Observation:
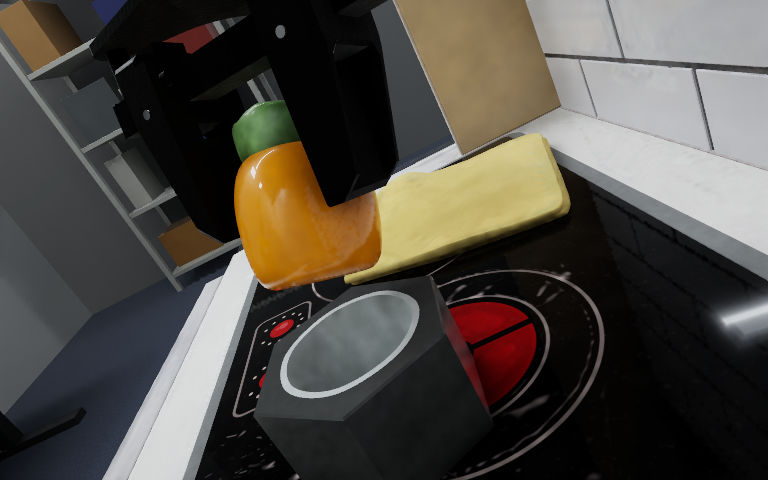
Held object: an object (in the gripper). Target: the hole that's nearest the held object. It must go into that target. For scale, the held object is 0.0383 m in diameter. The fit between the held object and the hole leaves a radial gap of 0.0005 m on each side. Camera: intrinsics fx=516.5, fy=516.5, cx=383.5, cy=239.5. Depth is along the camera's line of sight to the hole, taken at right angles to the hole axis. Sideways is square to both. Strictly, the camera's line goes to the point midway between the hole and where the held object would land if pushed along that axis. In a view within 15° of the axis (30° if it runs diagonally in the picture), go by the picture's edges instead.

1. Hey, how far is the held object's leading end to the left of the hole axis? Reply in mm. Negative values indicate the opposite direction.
-2.0
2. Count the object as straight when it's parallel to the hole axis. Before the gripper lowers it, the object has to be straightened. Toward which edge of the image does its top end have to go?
Left
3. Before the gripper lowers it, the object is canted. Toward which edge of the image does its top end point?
Right
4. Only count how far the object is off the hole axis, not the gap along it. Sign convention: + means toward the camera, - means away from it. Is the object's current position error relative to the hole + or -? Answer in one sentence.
The error is -.
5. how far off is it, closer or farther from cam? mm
farther, 2.2 mm
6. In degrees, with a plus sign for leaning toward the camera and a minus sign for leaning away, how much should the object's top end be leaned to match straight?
+23°
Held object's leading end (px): [321, 281]
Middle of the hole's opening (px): [347, 339]
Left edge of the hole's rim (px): [285, 379]
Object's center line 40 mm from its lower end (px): [294, 138]
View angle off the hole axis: 61°
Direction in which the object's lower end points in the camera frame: [0.19, 0.98, -0.07]
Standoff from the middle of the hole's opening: 17.9 mm
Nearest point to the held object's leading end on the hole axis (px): [316, 288]
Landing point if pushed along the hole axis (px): [352, 332]
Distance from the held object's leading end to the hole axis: 2.9 mm
